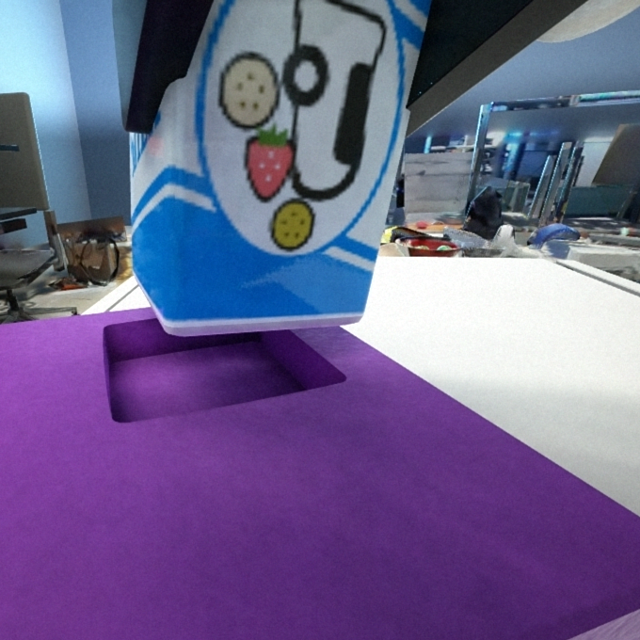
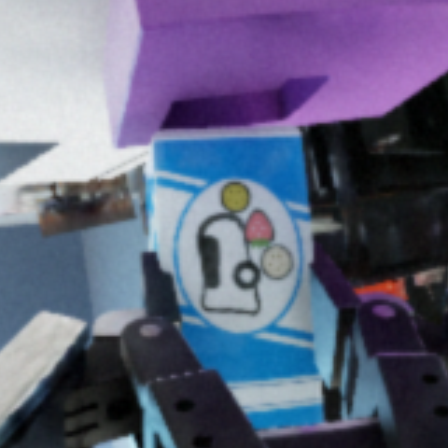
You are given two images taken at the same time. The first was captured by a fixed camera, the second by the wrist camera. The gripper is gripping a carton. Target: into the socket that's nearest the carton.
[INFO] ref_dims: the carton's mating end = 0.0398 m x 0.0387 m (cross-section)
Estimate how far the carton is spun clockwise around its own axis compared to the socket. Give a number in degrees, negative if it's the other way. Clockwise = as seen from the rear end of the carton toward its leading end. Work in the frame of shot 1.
-2

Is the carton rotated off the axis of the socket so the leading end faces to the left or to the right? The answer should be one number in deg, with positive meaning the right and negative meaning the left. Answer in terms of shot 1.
-5

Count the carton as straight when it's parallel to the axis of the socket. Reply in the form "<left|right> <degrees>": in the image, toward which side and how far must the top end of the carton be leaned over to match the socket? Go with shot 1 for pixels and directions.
left 5

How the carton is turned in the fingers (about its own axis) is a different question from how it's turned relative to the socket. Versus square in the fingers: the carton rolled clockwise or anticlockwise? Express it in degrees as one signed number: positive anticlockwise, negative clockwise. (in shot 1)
-1

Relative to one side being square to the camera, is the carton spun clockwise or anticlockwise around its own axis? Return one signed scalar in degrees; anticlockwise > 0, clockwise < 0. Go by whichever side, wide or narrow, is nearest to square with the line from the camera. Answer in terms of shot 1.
23

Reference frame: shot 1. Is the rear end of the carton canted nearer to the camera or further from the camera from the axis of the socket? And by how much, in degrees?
2° further

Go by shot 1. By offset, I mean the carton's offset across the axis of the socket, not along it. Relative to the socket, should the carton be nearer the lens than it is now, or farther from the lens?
Nearer

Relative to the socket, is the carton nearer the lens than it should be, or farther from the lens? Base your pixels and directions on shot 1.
Farther

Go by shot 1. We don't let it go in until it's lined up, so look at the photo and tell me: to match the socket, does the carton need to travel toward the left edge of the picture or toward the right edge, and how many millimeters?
Toward the left edge, 6 mm

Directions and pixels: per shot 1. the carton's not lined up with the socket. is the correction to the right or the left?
to the left
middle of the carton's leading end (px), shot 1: [233, 300]
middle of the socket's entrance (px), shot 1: [205, 348]
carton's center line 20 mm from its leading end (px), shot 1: [242, 202]
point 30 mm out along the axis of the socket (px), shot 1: [200, 197]
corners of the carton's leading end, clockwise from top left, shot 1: [132, 279], [272, 276], [365, 327], [166, 341]
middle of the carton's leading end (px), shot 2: [216, 144]
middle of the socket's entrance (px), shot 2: [239, 107]
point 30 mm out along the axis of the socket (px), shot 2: [259, 214]
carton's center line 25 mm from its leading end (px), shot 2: [223, 234]
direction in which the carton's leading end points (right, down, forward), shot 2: [-0.05, -0.98, 0.20]
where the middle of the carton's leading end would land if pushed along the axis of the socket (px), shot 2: [210, 114]
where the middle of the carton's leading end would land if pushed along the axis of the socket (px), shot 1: [233, 336]
